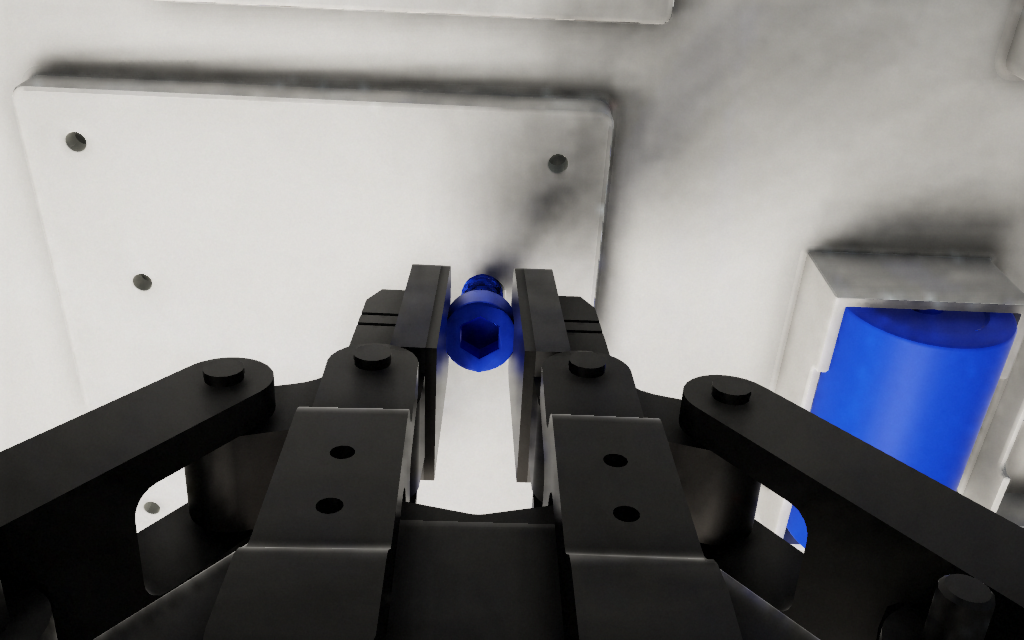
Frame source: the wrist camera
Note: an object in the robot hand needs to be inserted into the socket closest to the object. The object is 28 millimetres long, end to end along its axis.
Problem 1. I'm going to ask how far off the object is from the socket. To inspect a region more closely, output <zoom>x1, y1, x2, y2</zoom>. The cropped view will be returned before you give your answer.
<zoom>380, 200, 580, 400</zoom>
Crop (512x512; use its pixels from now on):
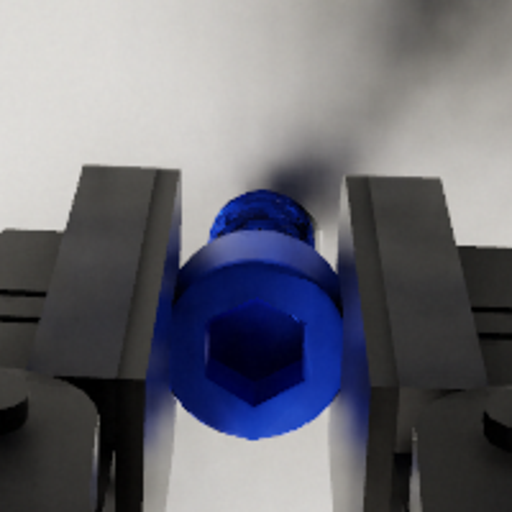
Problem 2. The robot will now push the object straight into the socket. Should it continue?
Not yet. Tilt the object's tail end 13 degrees further from the camera, pivoting on its leading end. Shift the object 2.2 mm further from the camera. Then push it straight in.
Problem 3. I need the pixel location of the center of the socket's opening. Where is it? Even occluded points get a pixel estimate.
[265, 244]
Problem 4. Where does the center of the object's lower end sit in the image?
[262, 238]
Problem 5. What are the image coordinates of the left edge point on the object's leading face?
[209, 235]
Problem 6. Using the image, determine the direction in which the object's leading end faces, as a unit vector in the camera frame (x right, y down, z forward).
[-0.01, -0.30, 0.95]
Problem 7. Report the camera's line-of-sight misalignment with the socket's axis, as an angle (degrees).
29
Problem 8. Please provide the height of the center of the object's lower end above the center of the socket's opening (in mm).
3.1
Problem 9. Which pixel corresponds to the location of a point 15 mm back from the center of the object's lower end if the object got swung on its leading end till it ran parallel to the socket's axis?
[256, 337]
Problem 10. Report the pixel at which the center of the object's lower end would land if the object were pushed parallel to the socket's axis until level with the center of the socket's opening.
[263, 220]
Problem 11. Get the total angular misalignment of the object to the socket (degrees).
13
